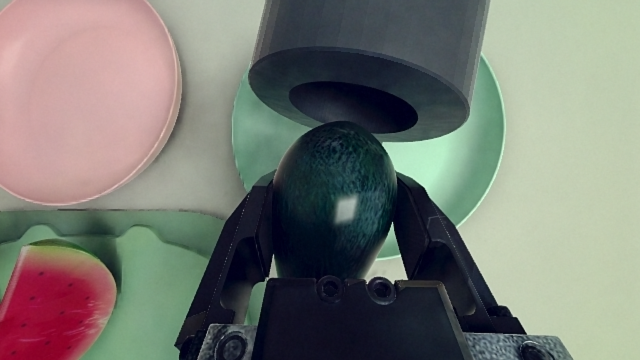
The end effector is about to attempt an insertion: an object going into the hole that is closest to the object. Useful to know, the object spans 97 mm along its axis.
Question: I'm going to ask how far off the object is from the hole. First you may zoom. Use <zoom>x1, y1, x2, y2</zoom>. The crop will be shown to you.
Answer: <zoom>190, 0, 460, 270</zoom>
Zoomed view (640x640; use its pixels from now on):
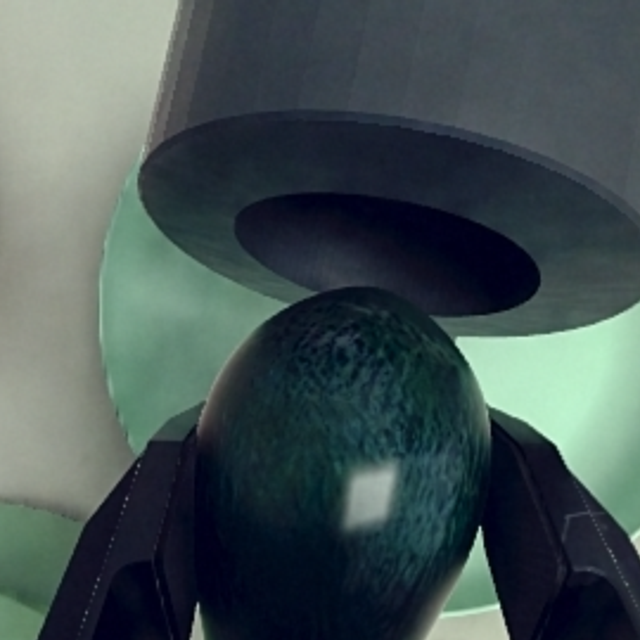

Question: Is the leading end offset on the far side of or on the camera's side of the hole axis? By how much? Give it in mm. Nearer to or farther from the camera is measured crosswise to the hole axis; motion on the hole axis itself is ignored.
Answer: 5 mm to the far side

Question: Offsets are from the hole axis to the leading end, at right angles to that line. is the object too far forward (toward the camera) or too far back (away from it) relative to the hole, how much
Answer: too far back, 5 mm

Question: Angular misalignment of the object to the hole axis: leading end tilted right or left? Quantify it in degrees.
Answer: 0 degrees
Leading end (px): (375, 290)
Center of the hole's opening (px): (381, 268)
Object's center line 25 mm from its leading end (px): (350, 410)
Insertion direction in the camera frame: [0.21, -0.98, 0.05]
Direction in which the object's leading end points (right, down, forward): [0.21, -0.98, 0.05]
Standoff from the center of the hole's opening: 3 mm
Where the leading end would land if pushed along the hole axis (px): (378, 277)
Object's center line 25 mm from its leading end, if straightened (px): (350, 410)
